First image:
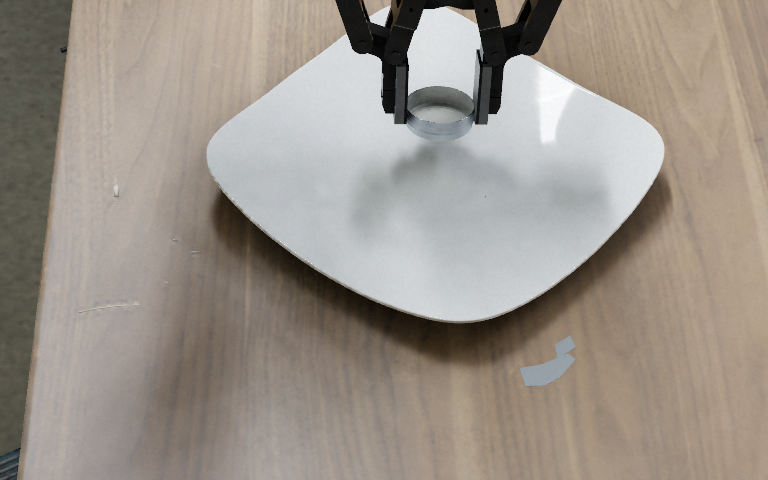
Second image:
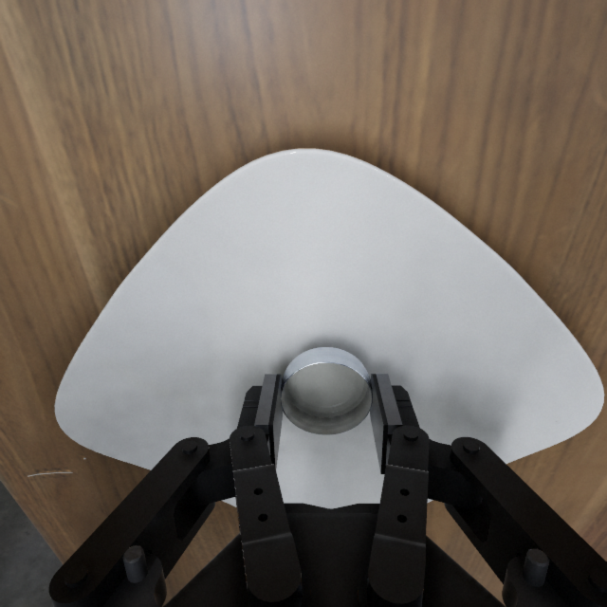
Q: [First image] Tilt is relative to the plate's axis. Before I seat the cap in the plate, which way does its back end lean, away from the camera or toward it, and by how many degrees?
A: Away from the camera, by 10 degrees.
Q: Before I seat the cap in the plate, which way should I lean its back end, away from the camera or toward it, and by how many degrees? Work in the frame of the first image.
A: Toward the camera, by 10 degrees.
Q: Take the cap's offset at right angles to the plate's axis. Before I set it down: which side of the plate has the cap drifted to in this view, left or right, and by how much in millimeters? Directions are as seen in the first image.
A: Left, 1 millimeter
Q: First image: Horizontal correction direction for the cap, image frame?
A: right
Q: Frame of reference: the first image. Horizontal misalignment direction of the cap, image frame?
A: left
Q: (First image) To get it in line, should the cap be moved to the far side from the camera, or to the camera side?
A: To the camera side, 21 mm.
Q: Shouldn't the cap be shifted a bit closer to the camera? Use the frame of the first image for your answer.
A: Yes
